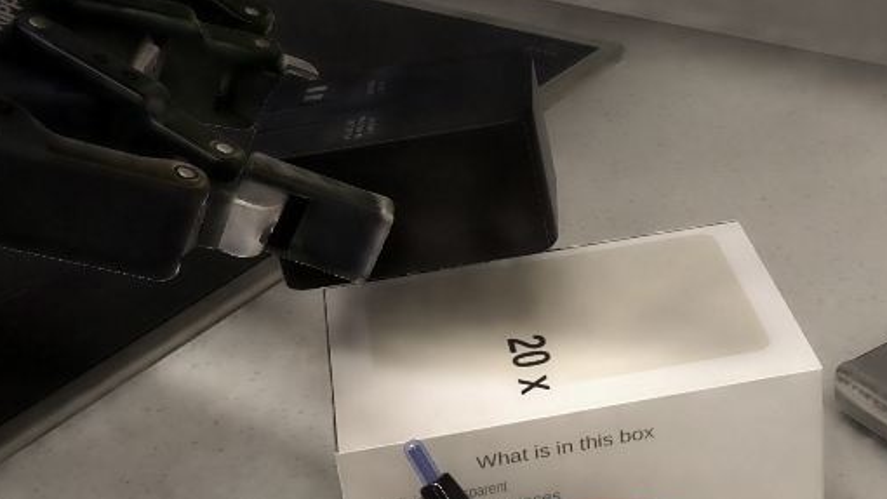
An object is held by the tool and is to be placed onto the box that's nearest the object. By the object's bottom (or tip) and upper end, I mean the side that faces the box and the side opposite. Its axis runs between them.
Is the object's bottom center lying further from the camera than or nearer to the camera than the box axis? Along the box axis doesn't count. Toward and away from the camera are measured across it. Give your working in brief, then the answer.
Bottom at (424, 229), box at (556, 324)
Gap along the axis ≈ 32.0 mm
Pushed straight on, it lands at (437, 326)
Its miss has a component of 11.7 px further from the camera
Scale that way ≈ 1.9 px/mm
Offset = 11.7 / 1.9 = 6.2 mm
Final answer: Further

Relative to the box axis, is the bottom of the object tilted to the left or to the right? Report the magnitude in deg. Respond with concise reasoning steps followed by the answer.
Bottom at (424, 229)
30 mm back along its center line: (400, 134)
If it were straight, that would be at (411, 132)
The difference has a component of 10.3 px to the left
At about 3.73 px/mm, that's 10.3 / 3.73 = 2.8 mm
Its upper end leans asin(2.8 / 30) = 5° that way, so its bottom points to the right
Final answer: 5° right

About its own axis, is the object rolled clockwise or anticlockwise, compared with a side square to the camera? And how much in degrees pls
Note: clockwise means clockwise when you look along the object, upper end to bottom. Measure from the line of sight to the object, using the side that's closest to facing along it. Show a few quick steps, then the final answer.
Across its bottom, its midline runs from (292, 250) to (558, 208)
Square to the camera, that would run from (291, 262) to (555, 197)
So it's rolled about 10° clockwise
Final answer: 10° clockwise

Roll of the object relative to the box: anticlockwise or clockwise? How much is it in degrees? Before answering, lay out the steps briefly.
Across its bottom, its midline runs from (292, 250) to (558, 208)
Matched to the box, that would run from (291, 262) to (556, 197)
So it's rolled about 10° clockwise
Final answer: 10° clockwise

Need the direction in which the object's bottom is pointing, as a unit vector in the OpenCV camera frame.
[0.18, 0.87, 0.46]

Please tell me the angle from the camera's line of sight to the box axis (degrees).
57

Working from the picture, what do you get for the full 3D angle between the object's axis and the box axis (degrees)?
5
